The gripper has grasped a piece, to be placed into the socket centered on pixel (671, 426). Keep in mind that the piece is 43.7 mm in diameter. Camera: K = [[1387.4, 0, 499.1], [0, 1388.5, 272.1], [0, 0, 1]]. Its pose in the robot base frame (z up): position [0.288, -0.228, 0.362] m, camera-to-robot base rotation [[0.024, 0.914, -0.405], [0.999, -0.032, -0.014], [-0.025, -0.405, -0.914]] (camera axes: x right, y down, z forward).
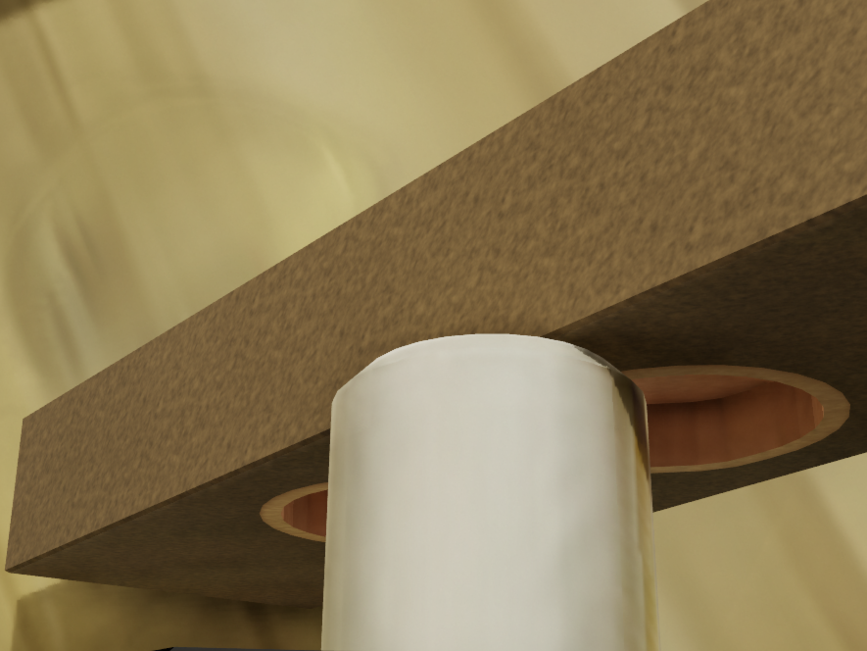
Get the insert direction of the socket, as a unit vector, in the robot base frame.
[-1.00, 0.00, 0.00]
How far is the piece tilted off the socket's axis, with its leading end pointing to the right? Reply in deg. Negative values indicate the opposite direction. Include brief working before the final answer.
Leading end at (489, 382)
30 mm back along its center line: (490, 595)
If it were straight, that would be at (493, 596)
The difference has a component of 2.7 px to the left
At about 7.51 px/mm, that's 2.7 / 7.51 = 0.4 mm
Its back end leans asin(0.4 / 30) = 1° that way, so its leading end points to the right
Answer: 1
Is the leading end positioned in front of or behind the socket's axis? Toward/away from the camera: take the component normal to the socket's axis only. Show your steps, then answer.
Leading end at (489, 382), socket at (671, 426)
Gap along the axis ≈ 1.4 mm
Pushed straight in, it lands at (489, 373)
Its miss has a component of 60.8 px toward the viewer
Scale that way ≈ 2.11 px/mm
Offset = 60.8 / 2.11 = 28.8 mm
Answer: In front
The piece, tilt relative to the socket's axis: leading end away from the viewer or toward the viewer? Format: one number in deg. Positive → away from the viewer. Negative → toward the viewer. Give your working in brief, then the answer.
If it were straight, the piece would be seen about 71° from end-on
It's seen about 69° from end-on
Its back end leans 71 - 69 = 2° toward the viewer, so its leading end points away from the viewer
Answer: 2
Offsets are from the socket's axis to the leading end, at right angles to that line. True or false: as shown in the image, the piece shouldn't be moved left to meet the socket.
True
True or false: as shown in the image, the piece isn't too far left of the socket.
False
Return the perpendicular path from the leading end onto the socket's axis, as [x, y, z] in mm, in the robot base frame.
[0.0, 28.3, -27.5]
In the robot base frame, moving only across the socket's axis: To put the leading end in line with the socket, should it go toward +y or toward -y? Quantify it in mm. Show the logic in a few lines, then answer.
Move to the right ≈ 27.0 mm, along [0.00, 1.00, 0.05]
Move away from the viewer ≈ 28.8 mm, along [0.00, 0.05, -1.00]
y: 27.0 × 1.0 + 28.8 × 0.05 = 28.4 mm
Answer: 28.4 mm +y
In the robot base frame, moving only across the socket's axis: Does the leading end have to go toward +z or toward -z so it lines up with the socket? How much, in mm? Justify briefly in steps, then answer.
Move to the right ≈ 27.0 mm, along [0.00, 1.00, 0.05]
Move away from the viewer ≈ 28.8 mm, along [0.00, 0.05, -1.00]
z: 27.0 × 0.05 + 28.8 × -1.0 = -27.4 mm
Answer: 27.4 mm -z
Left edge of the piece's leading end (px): (352, 387)
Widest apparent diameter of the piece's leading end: 275 px
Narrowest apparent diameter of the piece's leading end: 98 px
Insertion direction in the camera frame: [-0.02, -0.91, 0.41]
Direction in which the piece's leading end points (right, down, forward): [-0.01, -0.91, 0.42]
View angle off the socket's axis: 73 deg
